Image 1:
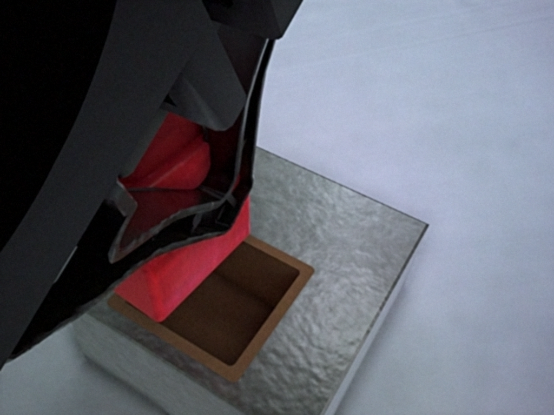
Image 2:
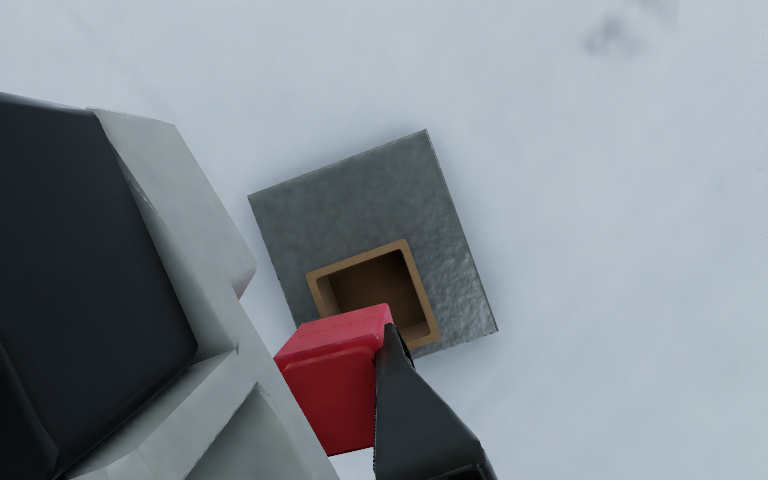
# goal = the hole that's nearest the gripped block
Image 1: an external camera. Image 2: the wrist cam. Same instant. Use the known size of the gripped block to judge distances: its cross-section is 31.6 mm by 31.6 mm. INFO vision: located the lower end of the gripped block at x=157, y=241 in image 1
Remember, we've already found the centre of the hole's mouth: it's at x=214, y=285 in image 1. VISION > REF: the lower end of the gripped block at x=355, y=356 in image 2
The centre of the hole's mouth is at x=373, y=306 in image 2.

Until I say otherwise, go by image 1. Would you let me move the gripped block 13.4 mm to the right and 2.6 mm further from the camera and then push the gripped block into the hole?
No. Tilt the gripped block's tail end 3° to the right, pivoting on its leading end. Roll it 5° anticlockwise, as seen from its tail end. Then make that move, and guide it straight in.
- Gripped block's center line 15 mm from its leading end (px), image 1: x=148, y=197
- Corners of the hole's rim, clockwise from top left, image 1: x=201, y=218, x=301, y=271, x=232, y=367, x=121, y=300
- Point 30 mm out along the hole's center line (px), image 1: x=213, y=211
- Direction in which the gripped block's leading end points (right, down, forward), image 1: [-0.03, 0.68, 0.73]
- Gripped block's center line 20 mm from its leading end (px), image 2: x=347, y=378
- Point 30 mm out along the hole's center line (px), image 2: x=366, y=324
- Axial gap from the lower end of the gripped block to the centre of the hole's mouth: 23.6 mm
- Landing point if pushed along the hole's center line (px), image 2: x=362, y=339
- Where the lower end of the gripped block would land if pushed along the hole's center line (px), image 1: x=165, y=298

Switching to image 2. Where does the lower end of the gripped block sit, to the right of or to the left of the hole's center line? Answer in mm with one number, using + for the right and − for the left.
-4.3

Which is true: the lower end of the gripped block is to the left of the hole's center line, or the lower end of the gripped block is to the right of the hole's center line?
Left
